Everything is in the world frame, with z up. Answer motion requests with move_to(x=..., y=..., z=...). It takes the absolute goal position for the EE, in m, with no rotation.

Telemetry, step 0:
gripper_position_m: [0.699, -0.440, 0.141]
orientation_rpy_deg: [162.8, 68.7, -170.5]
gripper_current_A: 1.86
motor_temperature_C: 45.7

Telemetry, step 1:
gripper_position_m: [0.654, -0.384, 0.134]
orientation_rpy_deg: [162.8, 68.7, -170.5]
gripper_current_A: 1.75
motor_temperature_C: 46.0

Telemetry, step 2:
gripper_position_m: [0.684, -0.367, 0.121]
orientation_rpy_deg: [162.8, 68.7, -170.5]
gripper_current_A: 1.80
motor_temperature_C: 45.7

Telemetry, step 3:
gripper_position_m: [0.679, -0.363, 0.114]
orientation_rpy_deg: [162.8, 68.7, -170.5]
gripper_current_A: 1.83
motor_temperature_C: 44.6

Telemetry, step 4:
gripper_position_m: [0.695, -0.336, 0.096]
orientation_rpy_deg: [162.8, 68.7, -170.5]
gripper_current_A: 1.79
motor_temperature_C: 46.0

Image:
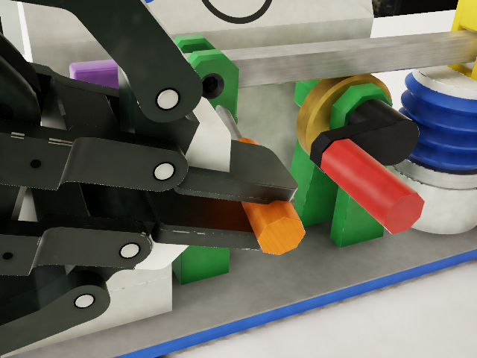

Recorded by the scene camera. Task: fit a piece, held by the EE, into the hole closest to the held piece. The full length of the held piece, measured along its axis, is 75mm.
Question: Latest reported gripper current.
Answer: 1.79 A
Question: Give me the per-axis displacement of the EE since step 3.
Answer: [0.016, 0.027, -0.018]
